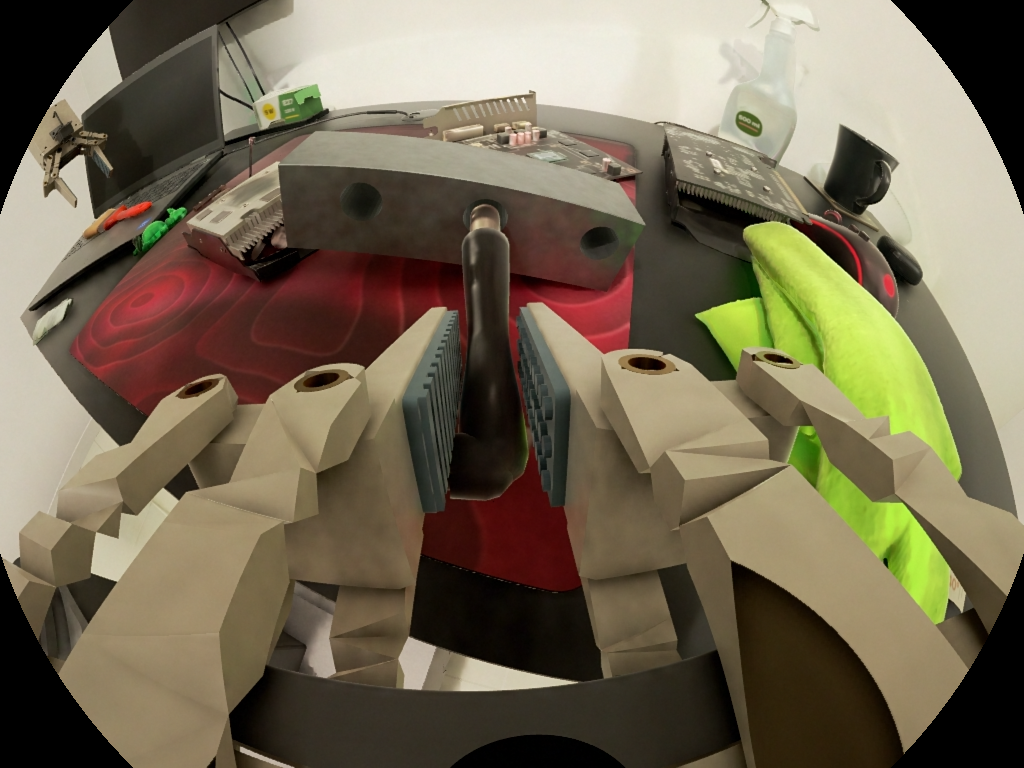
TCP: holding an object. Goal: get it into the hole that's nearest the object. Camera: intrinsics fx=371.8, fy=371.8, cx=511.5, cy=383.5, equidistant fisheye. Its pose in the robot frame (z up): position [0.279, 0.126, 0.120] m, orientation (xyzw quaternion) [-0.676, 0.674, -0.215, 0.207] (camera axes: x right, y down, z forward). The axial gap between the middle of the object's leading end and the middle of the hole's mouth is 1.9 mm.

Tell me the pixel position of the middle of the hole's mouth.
(485, 218)

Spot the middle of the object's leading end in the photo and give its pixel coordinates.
(484, 214)

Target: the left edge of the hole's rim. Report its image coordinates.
(462, 218)

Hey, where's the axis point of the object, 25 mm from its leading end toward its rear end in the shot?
(485, 249)

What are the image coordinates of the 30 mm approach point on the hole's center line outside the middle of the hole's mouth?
(485, 261)

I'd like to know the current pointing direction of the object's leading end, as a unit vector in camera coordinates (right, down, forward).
[-0.06, -0.82, 0.57]

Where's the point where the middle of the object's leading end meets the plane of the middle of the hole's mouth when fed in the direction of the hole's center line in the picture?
(484, 212)

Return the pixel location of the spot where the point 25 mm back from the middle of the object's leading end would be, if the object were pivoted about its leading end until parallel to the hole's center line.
(484, 249)

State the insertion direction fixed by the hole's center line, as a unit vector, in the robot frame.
[1.00, 0.05, 0.00]

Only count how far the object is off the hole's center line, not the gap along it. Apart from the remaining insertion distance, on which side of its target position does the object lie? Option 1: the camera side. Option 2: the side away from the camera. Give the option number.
1

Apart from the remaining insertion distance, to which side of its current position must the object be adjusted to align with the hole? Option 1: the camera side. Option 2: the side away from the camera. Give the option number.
2

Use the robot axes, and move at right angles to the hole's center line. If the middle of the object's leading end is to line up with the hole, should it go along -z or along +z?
-z

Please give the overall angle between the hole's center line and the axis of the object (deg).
0
